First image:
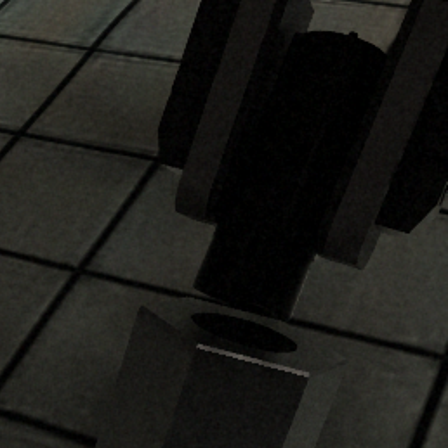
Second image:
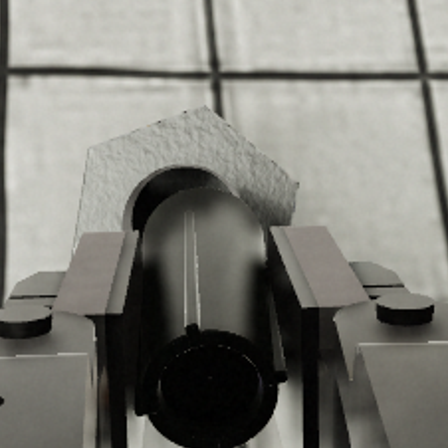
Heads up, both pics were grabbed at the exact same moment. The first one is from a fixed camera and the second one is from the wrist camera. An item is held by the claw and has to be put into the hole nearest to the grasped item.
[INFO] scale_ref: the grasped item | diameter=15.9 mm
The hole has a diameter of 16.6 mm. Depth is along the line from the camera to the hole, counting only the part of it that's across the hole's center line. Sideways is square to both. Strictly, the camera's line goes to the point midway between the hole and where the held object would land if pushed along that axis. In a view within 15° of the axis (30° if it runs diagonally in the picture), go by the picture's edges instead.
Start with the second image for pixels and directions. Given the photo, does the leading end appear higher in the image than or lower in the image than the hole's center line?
lower

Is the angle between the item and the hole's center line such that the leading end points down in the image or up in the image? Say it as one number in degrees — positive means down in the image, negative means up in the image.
-18.1

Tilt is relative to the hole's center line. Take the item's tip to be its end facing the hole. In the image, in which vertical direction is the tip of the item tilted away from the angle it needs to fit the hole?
Up

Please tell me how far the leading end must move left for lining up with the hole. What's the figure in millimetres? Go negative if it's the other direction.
2.5

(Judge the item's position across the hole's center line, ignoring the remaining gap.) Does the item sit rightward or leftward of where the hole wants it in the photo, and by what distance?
Rightward, 2.5 mm
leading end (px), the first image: [240, 303]
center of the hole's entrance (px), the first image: [243, 331]
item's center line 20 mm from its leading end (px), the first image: [289, 182]
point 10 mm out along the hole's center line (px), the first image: [265, 270]
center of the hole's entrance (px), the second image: [184, 226]
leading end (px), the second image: [203, 244]
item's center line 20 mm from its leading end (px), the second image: [206, 306]
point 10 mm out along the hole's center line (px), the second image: [183, 228]
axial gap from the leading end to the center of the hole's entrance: 3.5 mm
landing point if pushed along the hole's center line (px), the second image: [202, 243]
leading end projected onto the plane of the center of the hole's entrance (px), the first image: [232, 324]
